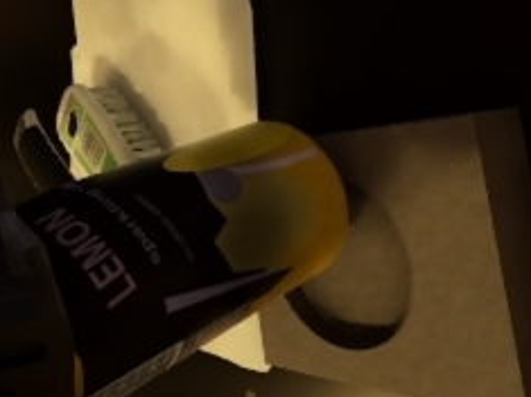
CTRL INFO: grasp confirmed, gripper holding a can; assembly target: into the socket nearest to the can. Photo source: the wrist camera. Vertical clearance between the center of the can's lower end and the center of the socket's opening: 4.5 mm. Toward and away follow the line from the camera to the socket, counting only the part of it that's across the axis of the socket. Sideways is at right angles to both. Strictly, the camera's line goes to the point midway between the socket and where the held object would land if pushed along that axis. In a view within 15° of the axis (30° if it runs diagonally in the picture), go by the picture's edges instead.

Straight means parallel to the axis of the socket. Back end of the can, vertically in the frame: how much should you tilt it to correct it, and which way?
9°, up
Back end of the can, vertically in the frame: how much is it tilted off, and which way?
9°, down
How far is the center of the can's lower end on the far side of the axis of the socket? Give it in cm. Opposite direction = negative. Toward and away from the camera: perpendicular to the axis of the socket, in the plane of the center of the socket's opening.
0.47
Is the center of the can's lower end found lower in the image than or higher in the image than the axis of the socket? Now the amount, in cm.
2.70 cm higher
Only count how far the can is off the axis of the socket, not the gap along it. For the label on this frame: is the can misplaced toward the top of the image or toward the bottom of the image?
Top
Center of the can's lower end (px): x=293, y=191
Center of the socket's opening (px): x=334, y=261
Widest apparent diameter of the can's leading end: 132 px
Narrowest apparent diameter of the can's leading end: 95 px
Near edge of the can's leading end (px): x=342, y=174
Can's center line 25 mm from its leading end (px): x=246, y=212
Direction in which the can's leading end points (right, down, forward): [0.72, -0.18, 0.67]
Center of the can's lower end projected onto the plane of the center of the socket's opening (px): x=301, y=189
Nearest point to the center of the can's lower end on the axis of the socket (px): x=326, y=264
